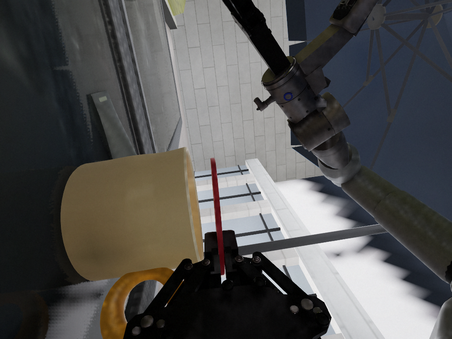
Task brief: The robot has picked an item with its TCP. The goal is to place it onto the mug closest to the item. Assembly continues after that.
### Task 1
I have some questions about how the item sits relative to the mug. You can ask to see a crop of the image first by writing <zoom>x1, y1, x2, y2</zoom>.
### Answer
<zoom>60, 69, 330, 339</zoom>
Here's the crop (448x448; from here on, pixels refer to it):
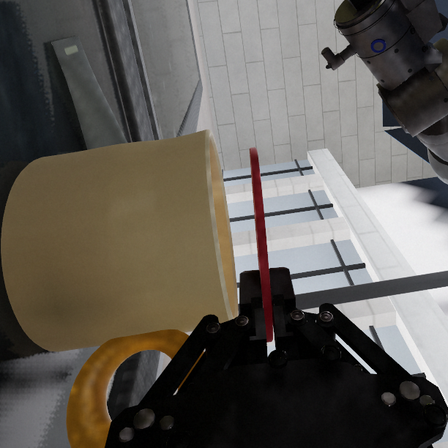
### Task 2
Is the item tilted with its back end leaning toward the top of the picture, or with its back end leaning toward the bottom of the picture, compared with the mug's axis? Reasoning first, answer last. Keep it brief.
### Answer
Leading end at (256, 241)
10 mm back along its center line: (277, 239)
If it were straight, that would be at (277, 238)
The difference has a component of 1.3 px toward the bottom of the picture
At about 2.13 px/mm, that's 1.3 / 2.13 = 0.6 mm
Its back end leans asin(0.6 / 10) = 3° that way, so its leading end points toward the top of the picture
Answer: down
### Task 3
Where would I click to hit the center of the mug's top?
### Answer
(225, 225)
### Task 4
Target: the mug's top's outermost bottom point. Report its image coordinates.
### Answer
(238, 326)
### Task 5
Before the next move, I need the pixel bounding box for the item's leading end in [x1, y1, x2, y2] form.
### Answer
[249, 147, 265, 342]
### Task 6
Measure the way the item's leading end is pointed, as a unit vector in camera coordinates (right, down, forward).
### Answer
[-0.99, 0.08, -0.06]
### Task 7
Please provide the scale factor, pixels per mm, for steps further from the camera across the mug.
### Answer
0.1
